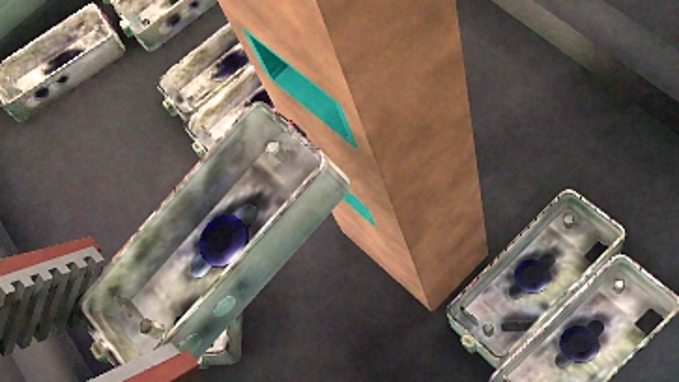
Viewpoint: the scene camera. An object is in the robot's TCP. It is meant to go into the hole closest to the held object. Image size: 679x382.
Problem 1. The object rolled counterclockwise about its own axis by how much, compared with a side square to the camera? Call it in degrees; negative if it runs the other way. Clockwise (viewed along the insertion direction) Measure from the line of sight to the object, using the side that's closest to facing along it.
34

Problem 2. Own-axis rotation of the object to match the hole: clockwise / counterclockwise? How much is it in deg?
clockwise, 6°

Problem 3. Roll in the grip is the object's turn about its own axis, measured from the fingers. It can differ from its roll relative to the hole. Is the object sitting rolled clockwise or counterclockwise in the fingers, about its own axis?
counterclockwise

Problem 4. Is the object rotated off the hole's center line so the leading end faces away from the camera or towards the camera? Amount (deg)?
towards, 8°

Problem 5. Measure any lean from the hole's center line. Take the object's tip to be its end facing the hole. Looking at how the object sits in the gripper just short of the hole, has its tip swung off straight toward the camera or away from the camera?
Its tip has swung 8° toward the camera.

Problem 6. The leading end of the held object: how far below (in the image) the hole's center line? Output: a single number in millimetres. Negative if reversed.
8

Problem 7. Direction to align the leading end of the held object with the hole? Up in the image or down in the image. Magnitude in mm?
up, 8 mm

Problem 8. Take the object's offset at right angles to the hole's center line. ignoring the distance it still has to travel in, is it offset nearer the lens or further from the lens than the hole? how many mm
nearer the lens, 10 mm

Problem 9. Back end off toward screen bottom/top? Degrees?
Toward screen bottom, 4°

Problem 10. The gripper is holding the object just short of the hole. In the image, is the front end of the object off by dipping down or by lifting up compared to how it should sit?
up
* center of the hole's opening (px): [300, 88]
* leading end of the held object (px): [309, 136]
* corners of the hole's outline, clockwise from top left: [248, 34], [334, 101], [351, 143], [271, 77]
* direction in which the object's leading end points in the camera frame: [0.67, -0.75, -0.02]
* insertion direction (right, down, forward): [0.71, -0.69, 0.12]
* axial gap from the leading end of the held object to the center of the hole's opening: 8 mm
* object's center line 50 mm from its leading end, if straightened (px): [125, 316]
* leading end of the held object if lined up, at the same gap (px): [275, 113]
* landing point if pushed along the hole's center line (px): [336, 110]
